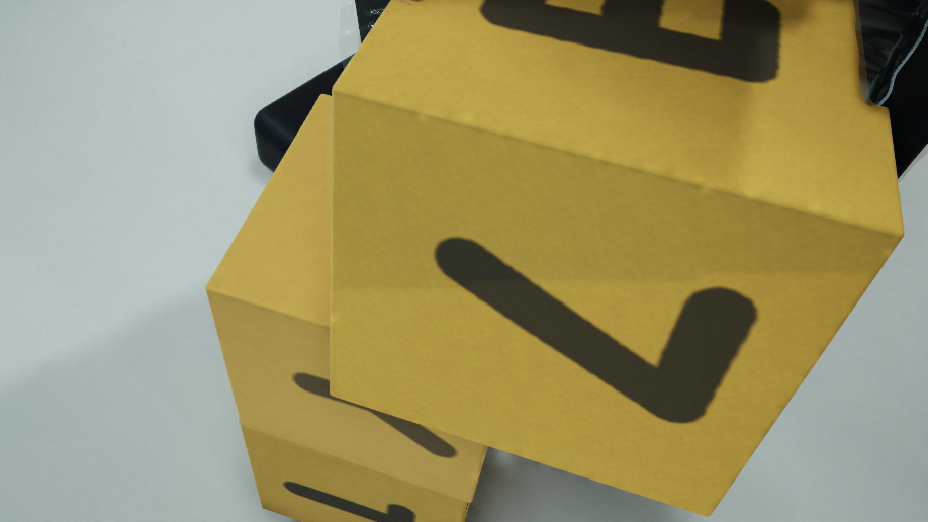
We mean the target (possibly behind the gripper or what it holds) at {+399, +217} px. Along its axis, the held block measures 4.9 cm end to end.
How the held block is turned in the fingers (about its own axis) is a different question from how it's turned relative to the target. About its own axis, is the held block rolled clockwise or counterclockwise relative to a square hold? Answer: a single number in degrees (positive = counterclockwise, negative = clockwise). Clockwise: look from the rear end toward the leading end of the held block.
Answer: -1.0
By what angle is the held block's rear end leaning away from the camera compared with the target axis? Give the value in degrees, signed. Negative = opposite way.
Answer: 5.9
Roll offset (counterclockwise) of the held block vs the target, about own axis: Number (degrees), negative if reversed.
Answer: 0.2
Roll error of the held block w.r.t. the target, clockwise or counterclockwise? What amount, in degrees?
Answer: 0.2° counterclockwise
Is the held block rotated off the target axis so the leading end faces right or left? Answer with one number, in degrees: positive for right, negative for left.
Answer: -1.1
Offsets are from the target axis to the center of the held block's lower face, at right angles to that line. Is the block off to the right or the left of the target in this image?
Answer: The right
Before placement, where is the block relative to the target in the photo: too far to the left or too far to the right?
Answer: It's too far to the right.
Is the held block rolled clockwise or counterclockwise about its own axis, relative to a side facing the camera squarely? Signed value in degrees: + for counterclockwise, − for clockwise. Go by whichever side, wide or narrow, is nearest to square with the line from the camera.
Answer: 1.0
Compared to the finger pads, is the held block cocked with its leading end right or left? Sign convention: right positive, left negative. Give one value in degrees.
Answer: -0.6
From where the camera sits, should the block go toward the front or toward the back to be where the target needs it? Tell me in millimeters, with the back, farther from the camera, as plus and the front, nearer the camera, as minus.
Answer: +22.0 mm
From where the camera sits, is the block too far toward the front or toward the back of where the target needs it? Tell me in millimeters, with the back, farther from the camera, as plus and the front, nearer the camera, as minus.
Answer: -22.0 mm
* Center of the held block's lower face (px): (550, 312)
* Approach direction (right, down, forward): [-0.04, 0.63, 0.78]
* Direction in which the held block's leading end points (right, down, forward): [-0.07, 0.70, 0.71]
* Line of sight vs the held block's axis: 41.2°
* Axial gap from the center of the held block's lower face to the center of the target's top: 10.2 mm
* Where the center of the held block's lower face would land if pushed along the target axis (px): (539, 349)
